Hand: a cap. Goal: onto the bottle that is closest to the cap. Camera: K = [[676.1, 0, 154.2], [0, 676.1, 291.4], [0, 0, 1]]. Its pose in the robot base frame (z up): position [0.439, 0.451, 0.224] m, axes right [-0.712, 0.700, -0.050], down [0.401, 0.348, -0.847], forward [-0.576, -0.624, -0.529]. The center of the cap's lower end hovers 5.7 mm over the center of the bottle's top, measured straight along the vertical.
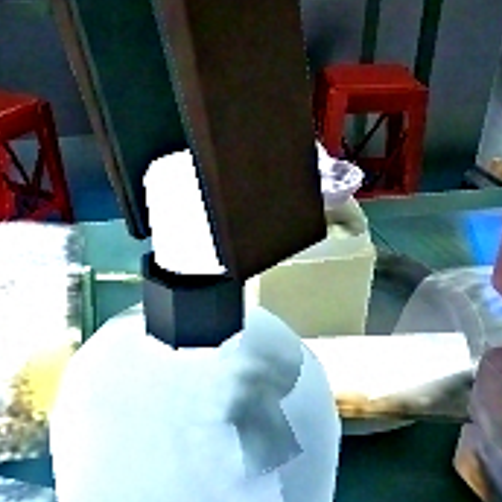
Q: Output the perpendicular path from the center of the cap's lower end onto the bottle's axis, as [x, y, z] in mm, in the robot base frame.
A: [1.3, -7.5, 0.0]
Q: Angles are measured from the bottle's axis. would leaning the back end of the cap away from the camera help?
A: no
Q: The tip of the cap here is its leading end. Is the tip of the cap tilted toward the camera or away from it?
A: toward
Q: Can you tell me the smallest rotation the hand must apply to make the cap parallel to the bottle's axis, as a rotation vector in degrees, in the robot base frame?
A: [-12, 3, 0]
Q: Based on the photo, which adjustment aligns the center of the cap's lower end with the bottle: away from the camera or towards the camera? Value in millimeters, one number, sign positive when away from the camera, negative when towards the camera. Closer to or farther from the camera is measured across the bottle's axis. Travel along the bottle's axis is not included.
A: 4
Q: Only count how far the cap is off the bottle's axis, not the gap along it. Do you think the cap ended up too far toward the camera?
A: Yes
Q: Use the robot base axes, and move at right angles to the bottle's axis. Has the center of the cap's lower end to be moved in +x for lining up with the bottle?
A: yes
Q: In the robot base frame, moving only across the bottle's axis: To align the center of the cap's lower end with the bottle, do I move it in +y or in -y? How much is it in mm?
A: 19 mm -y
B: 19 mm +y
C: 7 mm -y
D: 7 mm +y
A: C
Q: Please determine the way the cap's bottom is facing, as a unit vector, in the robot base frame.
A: [0.05, 0.21, -0.98]
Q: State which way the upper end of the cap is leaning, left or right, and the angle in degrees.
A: Left, 7 degrees
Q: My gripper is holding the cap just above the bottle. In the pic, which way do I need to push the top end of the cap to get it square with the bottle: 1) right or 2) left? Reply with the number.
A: 1
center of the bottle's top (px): (192, 263)
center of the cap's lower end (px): (222, 248)
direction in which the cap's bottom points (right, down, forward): [0.16, 0.92, 0.36]
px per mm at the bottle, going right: 4.6
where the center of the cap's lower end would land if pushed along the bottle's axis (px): (222, 272)
